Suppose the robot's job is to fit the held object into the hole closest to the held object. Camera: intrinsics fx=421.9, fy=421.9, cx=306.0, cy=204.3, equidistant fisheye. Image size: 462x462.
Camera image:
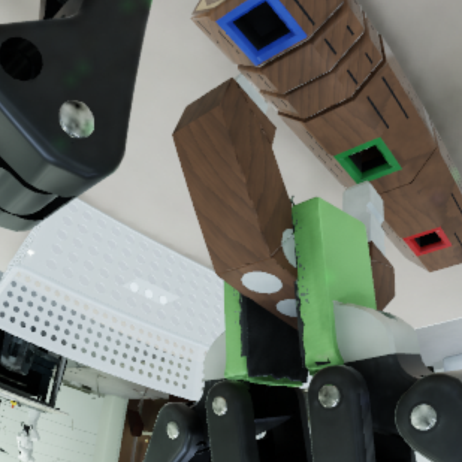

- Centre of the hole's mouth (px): (368, 162)
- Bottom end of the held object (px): (363, 190)
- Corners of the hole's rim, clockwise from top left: (344, 158), (376, 145), (391, 166), (361, 178)
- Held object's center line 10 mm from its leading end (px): (363, 209)
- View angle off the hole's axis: 47°
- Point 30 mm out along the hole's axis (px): (372, 222)
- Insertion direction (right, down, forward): [0.04, -0.79, 0.61]
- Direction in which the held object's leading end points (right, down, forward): [0.09, -0.74, 0.67]
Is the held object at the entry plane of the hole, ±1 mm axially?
No
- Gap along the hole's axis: 10.5 mm
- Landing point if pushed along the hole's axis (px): (361, 171)
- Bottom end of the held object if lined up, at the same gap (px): (369, 182)
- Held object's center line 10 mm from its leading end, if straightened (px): (364, 210)
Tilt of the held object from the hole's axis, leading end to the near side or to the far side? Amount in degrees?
Far side, 5°
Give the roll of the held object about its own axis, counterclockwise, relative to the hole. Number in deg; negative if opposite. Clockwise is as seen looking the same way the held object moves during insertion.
0
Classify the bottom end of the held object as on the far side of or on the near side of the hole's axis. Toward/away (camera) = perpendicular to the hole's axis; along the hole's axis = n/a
Far side
